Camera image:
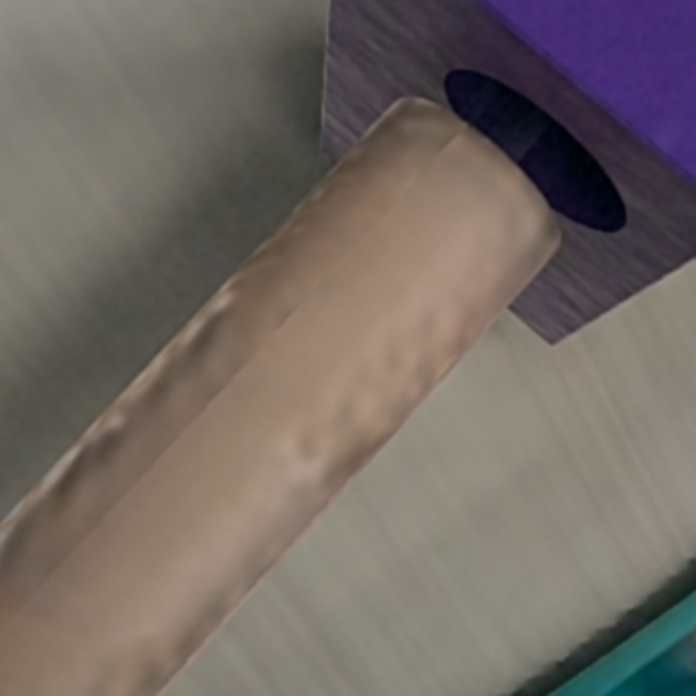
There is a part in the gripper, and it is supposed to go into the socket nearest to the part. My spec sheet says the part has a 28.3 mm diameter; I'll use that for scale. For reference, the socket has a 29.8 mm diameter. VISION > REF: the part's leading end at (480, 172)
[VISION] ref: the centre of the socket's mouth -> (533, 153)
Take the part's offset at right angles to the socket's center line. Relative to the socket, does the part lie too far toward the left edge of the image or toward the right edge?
It lies too far toward the left edge.

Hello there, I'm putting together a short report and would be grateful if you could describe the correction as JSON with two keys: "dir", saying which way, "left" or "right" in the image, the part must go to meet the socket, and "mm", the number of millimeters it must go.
{"dir": "right", "mm": 4}

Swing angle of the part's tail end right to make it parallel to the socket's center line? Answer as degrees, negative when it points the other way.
1

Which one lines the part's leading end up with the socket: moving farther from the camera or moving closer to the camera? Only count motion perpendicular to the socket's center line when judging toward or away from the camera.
closer

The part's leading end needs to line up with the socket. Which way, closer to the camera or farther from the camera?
closer

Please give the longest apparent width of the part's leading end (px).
219 px

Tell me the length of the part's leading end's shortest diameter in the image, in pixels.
62 px

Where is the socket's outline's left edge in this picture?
(445, 75)

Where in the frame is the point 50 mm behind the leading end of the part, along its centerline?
(216, 461)

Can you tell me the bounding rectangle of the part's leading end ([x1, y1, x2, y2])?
[399, 91, 566, 247]

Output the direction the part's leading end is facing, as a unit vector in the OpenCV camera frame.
[0.66, -0.73, 0.15]

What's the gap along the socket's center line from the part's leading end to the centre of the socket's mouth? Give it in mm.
6 mm

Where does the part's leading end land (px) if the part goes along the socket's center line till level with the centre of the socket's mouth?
(508, 140)
